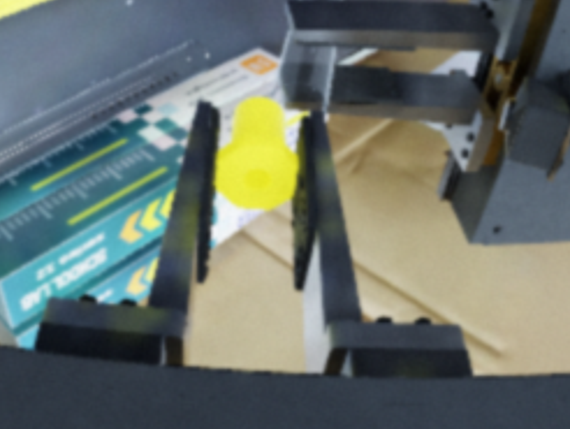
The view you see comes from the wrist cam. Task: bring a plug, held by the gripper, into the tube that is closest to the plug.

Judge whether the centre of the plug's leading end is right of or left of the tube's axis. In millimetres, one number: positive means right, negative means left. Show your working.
Leading end at (259, 117), tube at (297, 107)
Gap along the axis ≈ 9.4 mm
Pushed straight in, it lands at (263, 101)
Its miss has a component of 33.9 px left
Scale that way ≈ 3.15 px/mm
Offset = 33.9 / 3.15 = 10.8 mm
So: -10.8

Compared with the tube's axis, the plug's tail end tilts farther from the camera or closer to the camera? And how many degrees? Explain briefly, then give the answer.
If it were straight, the plug would be seen about 34° from end-on
It's seen about 37° from end-on
Its tail end leans 37 - 34 = 3° farther from the camera, so its leading end points closer to the camera
So: farther, 3 degrees

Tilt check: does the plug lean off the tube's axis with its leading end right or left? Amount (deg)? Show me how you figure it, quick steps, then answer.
Leading end at (259, 117)
20 mm back along its center line: (257, 159)
If it were straight, that would be at (247, 155)
The difference has a component of 10.7 px right
At about 3.54 px/mm, that's 10.7 / 3.54 = 3.0 mm
Its tail end leans asin(3.0 / 20) = 9° that way, so its leading end points left
So: left, 9 degrees

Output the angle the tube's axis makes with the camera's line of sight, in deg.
33 degrees

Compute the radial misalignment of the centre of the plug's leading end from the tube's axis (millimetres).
10.8 mm
